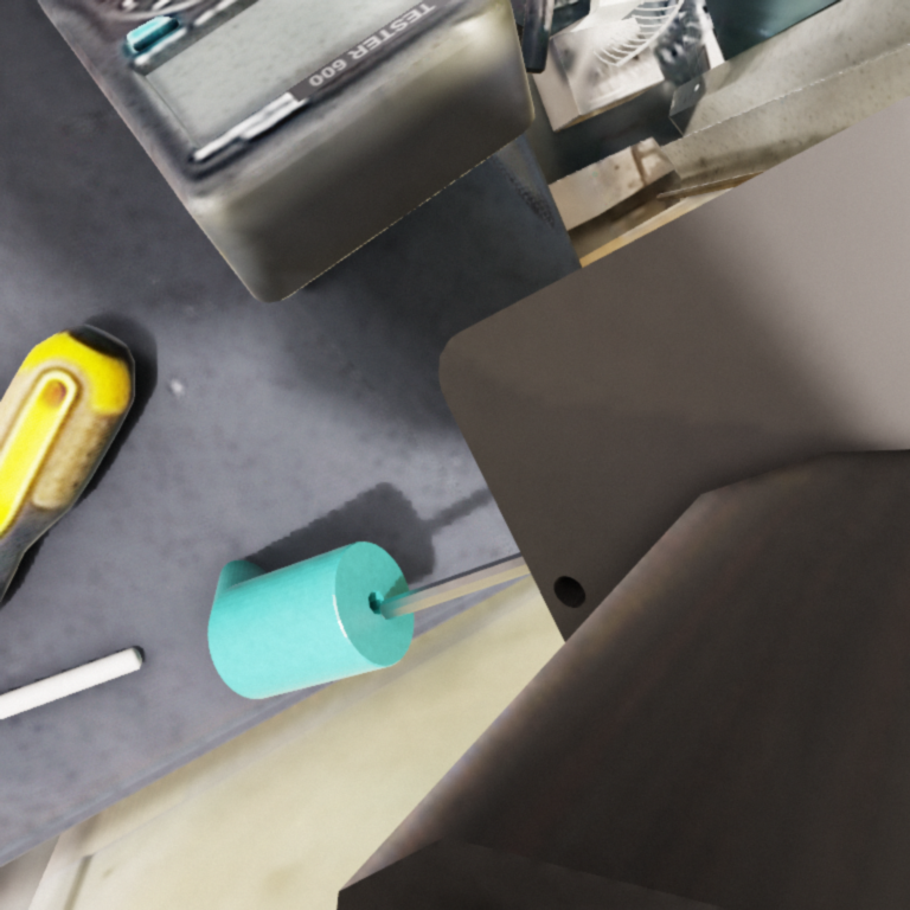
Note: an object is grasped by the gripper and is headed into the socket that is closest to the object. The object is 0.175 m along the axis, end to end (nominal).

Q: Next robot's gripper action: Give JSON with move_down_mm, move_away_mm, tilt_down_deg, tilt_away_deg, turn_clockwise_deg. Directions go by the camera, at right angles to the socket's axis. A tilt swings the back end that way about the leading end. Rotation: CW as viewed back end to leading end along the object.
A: {"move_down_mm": -2.5, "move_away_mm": -1.7, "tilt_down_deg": 2, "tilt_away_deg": -2, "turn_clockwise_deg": 0}

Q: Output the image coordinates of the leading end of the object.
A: (383, 611)

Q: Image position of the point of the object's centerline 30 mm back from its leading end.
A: (486, 575)

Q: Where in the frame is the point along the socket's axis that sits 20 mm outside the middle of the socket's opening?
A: (443, 582)

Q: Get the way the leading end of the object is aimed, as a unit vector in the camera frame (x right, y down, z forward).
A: [-0.83, 0.36, 0.42]

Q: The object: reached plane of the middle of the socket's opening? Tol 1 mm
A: yes

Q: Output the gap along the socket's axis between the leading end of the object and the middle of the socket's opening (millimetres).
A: 0.1 mm

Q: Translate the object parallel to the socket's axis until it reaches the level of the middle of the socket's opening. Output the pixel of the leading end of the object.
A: (383, 611)

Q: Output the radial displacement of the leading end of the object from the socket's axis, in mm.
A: 3.1 mm
